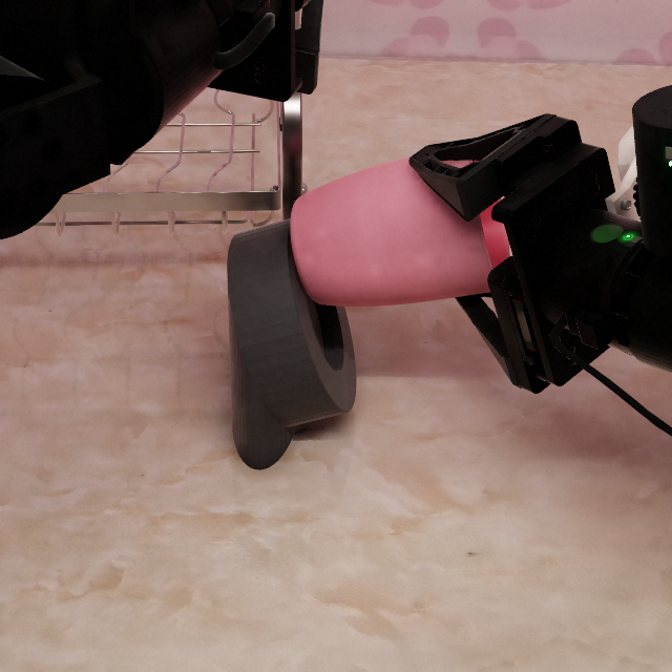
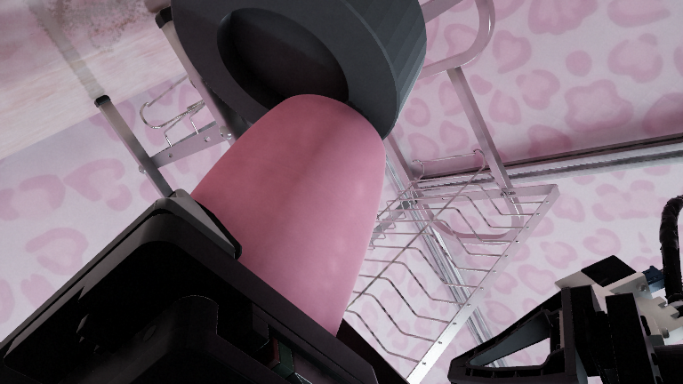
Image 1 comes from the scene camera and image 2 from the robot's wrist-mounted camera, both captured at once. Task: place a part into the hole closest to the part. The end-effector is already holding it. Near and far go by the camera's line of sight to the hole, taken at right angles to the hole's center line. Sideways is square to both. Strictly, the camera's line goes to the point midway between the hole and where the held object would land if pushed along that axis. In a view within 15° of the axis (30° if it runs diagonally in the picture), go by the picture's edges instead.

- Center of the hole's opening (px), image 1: (324, 314)
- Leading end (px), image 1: (306, 251)
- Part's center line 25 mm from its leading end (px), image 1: (350, 242)
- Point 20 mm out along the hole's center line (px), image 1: (358, 305)
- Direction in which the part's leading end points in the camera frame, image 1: [-0.95, 0.17, 0.27]
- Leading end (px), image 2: (330, 137)
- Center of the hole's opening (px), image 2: (281, 72)
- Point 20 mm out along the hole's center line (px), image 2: (259, 104)
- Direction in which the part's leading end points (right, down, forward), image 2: [0.38, -0.76, 0.53]
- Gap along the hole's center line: 3.6 mm
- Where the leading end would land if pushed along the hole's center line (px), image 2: (334, 132)
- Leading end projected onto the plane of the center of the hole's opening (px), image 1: (300, 253)
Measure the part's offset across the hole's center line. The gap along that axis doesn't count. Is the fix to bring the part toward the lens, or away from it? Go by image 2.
Toward the lens, 17.7 mm.
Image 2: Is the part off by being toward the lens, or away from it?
Away from the lens, 17.7 mm.
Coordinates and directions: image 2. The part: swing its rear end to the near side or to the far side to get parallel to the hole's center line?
Far side
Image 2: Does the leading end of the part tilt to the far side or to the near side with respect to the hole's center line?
Far side
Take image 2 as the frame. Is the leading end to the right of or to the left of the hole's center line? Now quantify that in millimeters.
34.8 mm right
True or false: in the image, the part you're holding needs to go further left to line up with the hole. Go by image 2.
True
